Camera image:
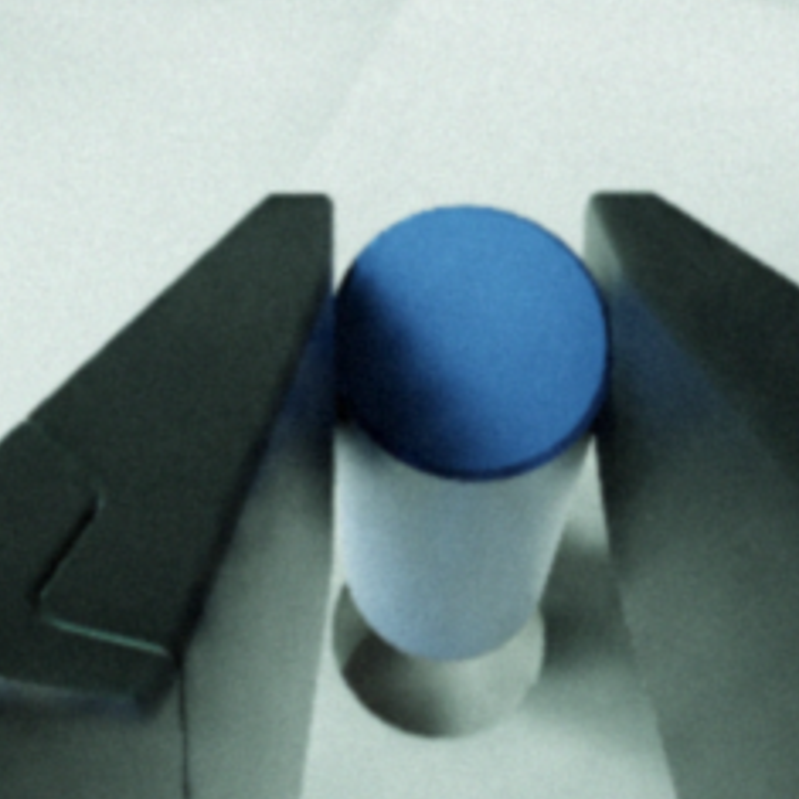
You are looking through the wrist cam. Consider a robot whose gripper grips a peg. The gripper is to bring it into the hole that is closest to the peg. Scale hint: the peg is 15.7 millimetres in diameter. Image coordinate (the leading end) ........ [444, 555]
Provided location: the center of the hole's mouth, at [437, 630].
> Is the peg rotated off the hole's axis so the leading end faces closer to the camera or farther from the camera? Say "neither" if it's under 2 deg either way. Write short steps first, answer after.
Leading end at [444, 555]
30 mm back along its center line: [458, 439]
If it were straight, that would be at [455, 332]
The difference has a component of 98.2 px closer to the camera
At about 13.37 px/mm, that's 98.2 / 13.37 = 7.3 mm
Its top leans asin(7.3 / 30) = 14° that way, so its leading end points farther from the camera
=> Farther

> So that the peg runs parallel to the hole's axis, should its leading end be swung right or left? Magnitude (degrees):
Right, 1 deg

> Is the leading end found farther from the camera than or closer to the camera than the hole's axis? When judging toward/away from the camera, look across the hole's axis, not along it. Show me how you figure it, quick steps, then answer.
Leading end at [444, 555], hole at [437, 630]
Gap along the axis ≈ 9.2 mm
Pushed straight in, it lands at [442, 611]
Its miss has a component of 19.2 px farther from the camera
Scale that way ≈ 11.95 px/mm
Offset = 19.2 / 11.95 = 1.6 mm
=> Farther
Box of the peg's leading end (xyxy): [344, 455, 546, 662]
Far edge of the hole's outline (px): [441, 533]
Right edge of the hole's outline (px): [543, 639]
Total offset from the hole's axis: 1.6 mm
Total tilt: 14 deg
